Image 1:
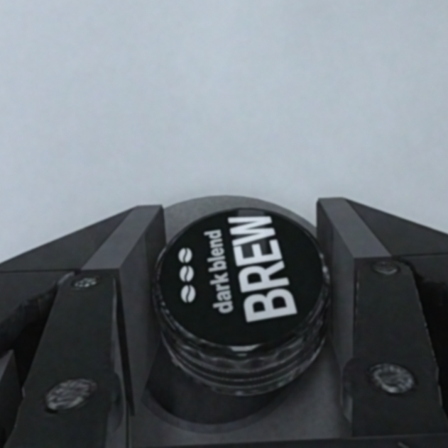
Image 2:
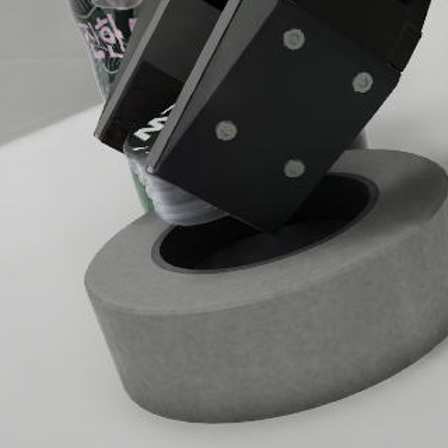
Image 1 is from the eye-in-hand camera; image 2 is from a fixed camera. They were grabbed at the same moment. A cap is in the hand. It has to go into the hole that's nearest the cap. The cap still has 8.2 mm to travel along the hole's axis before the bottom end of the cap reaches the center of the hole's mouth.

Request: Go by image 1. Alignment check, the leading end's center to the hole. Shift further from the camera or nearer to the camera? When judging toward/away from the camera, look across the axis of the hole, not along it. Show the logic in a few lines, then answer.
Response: Image 1: leading end at (244, 313), hole at (216, 322)
Image 2: leading end at (242, 174), hole at (264, 219)
Let g be the gap along the axis, d the offset away from image 1's camera, and s the offset to the right in image 1
s ≈ 7.1 mm
In image 1 it looks -0.4 mm out along the axis: 0.3 g + 0.95 d - 0.1 s = -0.4
In image 2 it looks 10.2 mm out along the axis: 0.94 g - 0.17 d + 0.28 s = 10.2
Solving: g = 8.3 mm, d = -2.3 mm
Answer: further
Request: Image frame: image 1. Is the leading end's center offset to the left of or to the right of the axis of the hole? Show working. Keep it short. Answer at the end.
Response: Leading end at (244, 313), hole at (216, 322)
Gap along the axis ≈ 8.2 mm
Pushed straight in, it lands at (246, 323)
Its miss has a component of 28.7 px to the right
Scale that way ≈ 4.03 px/mm
Offset = 28.7 / 4.03 = 7.1 mm
Answer: right
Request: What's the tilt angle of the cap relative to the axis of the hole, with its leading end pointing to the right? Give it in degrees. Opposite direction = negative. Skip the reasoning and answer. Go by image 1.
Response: -4
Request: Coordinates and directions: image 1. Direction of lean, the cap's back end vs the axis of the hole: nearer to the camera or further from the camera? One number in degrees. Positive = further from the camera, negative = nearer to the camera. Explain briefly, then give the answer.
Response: If it were straight, the cap would be seen about 18° from end-on
It's seen about 30° from end-on
Its back end leans 30 - 18 = 12° further from the camera, so its leading end points nearer to the camera
Answer: +12
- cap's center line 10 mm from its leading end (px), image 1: (242, 289)
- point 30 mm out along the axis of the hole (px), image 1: (200, 277)
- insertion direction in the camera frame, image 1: [0.03, 0.57, 0.82]
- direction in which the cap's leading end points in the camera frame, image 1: [0.03, 0.74, 0.67]
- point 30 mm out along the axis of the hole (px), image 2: (221, 78)
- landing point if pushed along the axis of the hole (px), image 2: (253, 210)
